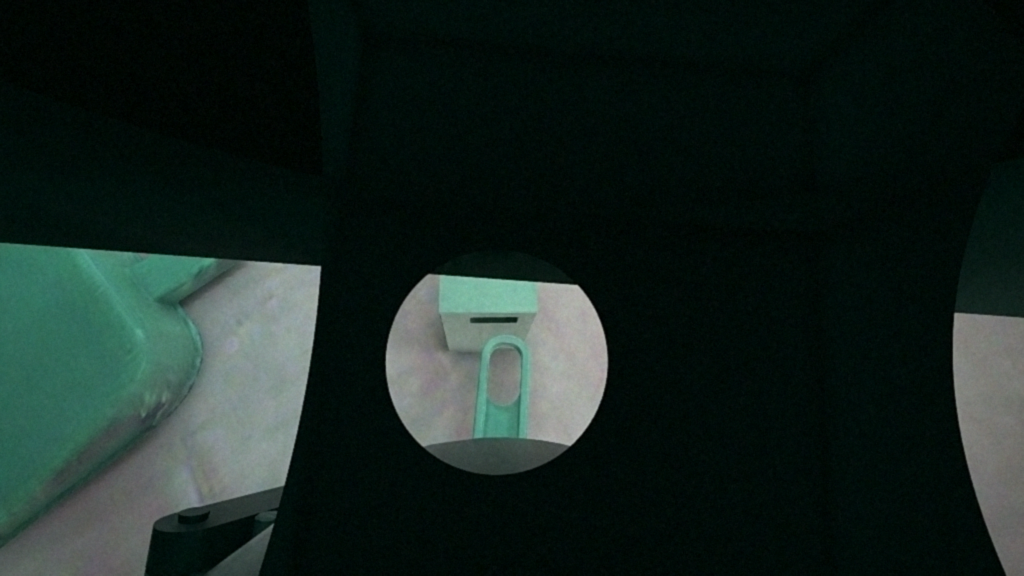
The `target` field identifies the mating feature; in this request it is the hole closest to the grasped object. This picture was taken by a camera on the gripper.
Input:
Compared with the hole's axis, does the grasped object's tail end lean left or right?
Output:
left
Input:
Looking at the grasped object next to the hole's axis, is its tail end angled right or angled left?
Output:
left
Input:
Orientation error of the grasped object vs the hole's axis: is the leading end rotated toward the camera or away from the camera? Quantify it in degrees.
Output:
0 degrees
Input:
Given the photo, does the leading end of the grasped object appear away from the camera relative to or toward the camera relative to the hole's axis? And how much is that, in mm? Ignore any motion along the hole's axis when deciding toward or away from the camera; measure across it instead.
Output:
9 mm toward
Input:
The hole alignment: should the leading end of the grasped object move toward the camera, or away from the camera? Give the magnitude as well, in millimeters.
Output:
9 mm away
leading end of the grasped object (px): [506, 336]
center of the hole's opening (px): [494, 320]
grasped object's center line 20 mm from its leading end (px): [503, 383]
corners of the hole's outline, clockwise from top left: [469, 317], [518, 316], [517, 322], [470, 323]
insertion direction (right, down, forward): [-0.04, -0.93, 0.35]
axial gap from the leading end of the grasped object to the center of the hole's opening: 10 mm
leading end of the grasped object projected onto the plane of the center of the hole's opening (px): [506, 314]
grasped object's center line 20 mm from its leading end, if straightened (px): [508, 383]
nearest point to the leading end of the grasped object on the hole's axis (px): [494, 341]
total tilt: 6 degrees
